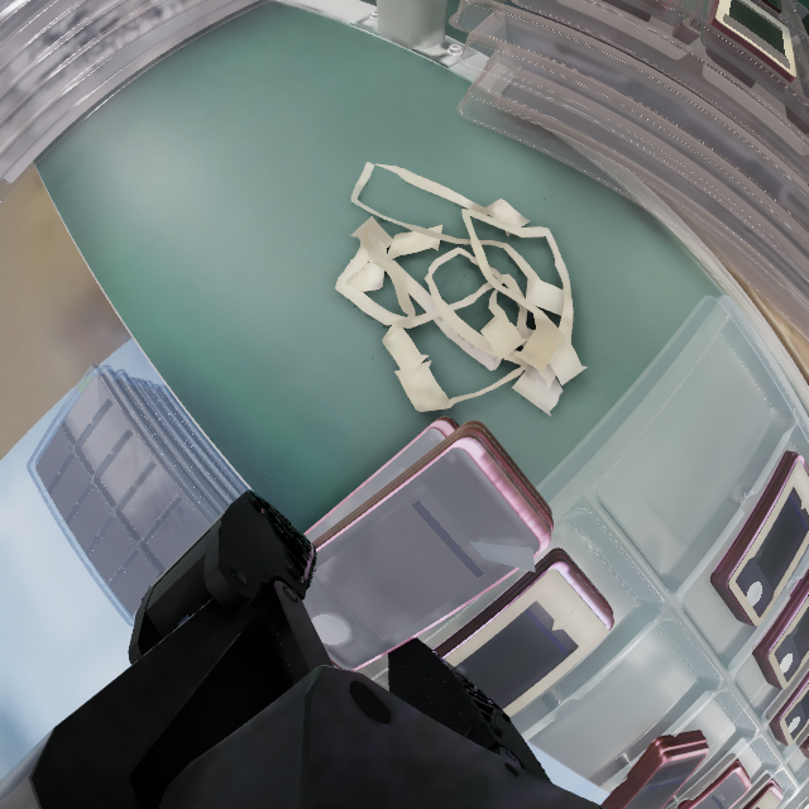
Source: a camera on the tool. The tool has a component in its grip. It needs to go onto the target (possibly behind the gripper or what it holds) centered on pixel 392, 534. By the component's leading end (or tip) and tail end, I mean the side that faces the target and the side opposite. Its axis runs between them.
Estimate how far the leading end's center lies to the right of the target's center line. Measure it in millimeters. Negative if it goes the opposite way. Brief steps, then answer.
Leading end at (407, 550), target at (392, 534)
Gap along the axis ≈ 20.8 mm
Pushed straight on, it lands at (407, 541)
Its miss has a component of 14.9 px to the right
Scale that way ≈ 2.28 px/mm
Offset = 14.9 / 2.28 = 6.5 mm
=> +6.5

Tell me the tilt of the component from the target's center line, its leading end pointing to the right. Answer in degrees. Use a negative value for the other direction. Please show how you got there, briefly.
Leading end at (407, 550)
10 mm back along its center line: (406, 562)
If it were straight, that would be at (407, 556)
The difference has a component of 1.0 px to the left
At about 2.74 px/mm, that's 1.0 / 2.74 = 0.4 mm
Its tail end leans asin(0.4 / 10) = 2° that way, so its leading end points to the right
=> +2

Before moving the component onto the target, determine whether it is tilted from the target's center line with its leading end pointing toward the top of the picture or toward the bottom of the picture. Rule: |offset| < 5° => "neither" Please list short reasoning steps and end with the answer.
Leading end at (407, 550)
10 mm back along its center line: (406, 562)
If it were straight, that would be at (407, 556)
The difference has a component of 6.5 px toward the bottom of the picture
At about 2.6 px/mm, that's 6.5 / 2.6 = 2.5 mm
Its tail end leans asin(2.5 / 10) = 14° that way, so its leading end points toward the top of the picture
=> Up

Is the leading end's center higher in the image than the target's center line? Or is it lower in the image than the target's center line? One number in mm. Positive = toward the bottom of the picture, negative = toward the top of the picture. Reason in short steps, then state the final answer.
Leading end at (407, 550), target at (392, 534)
Gap along the axis ≈ 20.8 mm
Pushed straight on, it lands at (407, 541)
Its miss has a component of 6.4 px toward the bottom of the picture
Scale that way ≈ 2.21 px/mm
Offset = 6.4 / 2.21 = 2.9 mm
=> +2.9
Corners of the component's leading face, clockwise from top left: (270, 572), (475, 412), (556, 515), (352, 652)
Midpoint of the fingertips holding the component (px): (350, 594)
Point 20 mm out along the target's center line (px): (390, 543)
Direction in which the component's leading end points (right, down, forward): [0.05, -0.11, 0.99]
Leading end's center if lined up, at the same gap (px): (390, 543)
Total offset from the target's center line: 7.1 mm
